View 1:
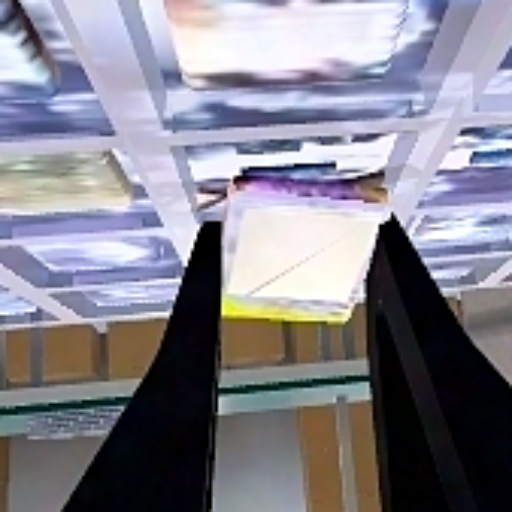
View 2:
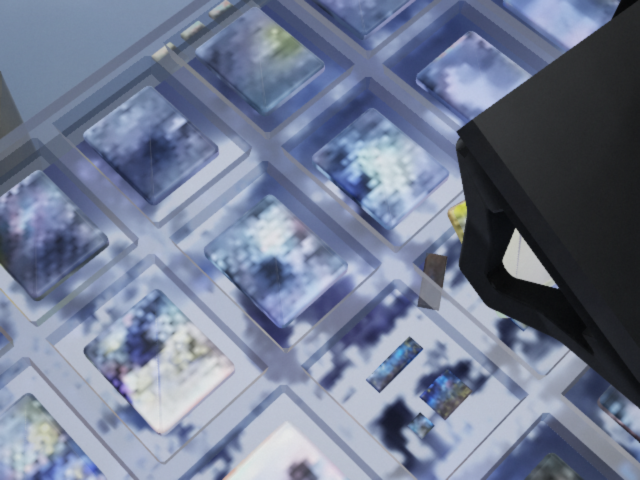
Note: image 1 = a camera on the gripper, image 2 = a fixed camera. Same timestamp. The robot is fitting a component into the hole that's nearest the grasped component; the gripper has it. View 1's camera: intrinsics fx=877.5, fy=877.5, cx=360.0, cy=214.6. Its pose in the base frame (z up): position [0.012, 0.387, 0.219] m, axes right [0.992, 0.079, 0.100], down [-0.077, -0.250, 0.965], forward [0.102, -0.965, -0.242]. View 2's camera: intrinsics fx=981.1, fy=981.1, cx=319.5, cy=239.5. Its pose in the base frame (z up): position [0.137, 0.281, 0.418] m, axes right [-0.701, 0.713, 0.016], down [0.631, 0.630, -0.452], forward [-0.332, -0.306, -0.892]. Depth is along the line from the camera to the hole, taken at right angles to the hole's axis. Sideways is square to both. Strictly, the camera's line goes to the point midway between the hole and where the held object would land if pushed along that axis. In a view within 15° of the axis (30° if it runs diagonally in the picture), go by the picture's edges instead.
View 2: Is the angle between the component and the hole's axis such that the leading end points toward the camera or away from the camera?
Away
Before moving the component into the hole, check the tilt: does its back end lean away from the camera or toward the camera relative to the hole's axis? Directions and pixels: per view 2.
Toward
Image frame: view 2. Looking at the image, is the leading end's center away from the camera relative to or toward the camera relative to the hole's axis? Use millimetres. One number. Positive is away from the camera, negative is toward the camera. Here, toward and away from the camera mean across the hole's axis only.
2.7
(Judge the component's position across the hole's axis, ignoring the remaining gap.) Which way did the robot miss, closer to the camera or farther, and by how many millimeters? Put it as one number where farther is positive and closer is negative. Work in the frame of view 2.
+2.7 mm
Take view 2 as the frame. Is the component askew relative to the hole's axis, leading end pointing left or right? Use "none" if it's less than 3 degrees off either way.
Left
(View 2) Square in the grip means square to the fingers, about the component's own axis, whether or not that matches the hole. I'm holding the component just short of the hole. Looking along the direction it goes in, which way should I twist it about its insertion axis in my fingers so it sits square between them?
Counterclockwise
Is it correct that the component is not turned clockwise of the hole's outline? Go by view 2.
No
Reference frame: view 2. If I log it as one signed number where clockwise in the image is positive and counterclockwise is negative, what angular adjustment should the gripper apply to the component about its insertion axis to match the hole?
-11.6°
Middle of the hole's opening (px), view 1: [294, 184]
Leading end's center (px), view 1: [294, 242]
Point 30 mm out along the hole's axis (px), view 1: [309, 362]
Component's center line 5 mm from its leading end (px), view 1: [296, 264]
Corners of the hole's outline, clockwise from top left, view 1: [168, 145], [422, 129], [384, 211], [196, 225]
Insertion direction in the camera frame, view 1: [-0.10, -0.97, 0.24]
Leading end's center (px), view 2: [508, 243]
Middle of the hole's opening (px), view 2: [520, 275]
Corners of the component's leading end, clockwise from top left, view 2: [443, 211], [518, 168], [570, 275], [498, 321]
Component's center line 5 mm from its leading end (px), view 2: [518, 241]
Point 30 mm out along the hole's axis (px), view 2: [544, 223]
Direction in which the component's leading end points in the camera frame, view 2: [-0.36, 0.11, 0.93]
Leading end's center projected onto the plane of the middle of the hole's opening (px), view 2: [502, 257]
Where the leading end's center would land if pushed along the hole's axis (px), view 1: [290, 195]
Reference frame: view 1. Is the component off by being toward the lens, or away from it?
Away from the lens, 6.8 mm.
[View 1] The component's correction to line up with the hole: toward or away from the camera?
Toward
